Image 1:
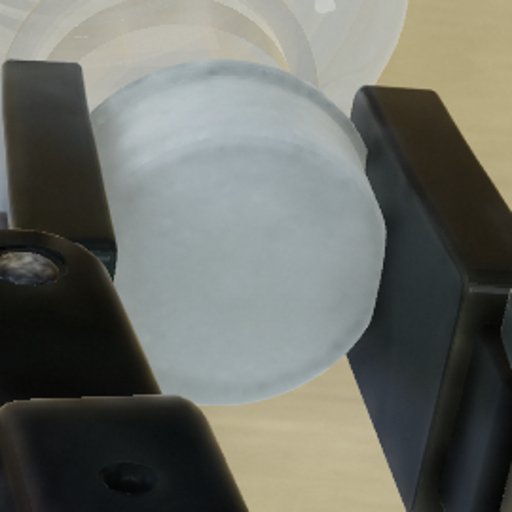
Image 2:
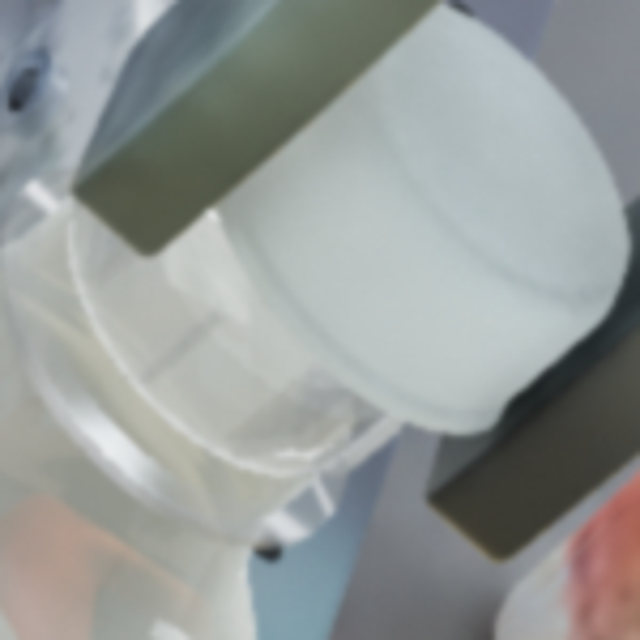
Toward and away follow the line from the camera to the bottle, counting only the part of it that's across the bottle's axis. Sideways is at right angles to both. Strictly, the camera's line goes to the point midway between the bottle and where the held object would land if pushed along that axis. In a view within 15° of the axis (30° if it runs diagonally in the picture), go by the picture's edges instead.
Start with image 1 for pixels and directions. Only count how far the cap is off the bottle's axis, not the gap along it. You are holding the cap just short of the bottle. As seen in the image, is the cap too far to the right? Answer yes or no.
Yes
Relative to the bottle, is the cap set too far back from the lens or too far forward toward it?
Too far back from the lens, 3.0 mm.
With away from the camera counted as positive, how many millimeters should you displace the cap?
-3.0 mm
